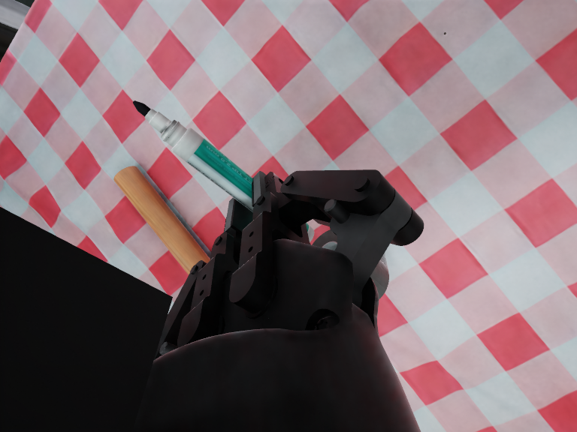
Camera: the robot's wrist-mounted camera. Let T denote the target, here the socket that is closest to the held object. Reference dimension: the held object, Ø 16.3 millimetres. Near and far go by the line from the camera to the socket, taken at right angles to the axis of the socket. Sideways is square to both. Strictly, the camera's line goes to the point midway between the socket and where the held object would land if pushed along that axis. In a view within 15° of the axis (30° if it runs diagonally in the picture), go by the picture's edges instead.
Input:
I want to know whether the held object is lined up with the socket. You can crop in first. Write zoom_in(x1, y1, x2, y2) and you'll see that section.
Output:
zoom_in(280, 210, 380, 310)
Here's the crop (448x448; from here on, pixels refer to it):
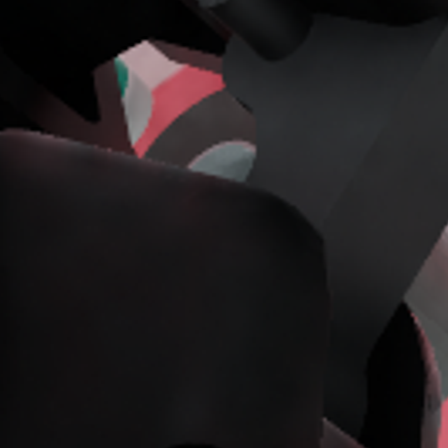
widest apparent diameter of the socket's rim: 110 px
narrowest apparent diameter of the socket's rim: 72 px
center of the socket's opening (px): (216,192)
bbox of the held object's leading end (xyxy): [81, 83, 157, 170]
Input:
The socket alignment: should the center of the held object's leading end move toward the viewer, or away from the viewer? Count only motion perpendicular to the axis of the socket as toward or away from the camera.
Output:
toward
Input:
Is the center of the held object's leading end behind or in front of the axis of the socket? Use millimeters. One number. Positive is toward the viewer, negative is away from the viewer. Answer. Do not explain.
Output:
-1.8
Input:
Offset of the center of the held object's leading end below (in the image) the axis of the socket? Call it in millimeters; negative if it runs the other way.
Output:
1.5
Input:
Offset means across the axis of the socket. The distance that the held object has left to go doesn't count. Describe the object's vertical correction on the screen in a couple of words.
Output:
Move it up
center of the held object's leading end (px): (118,126)
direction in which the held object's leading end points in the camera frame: [0.70, 0.56, 0.45]
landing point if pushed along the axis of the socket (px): (203,195)
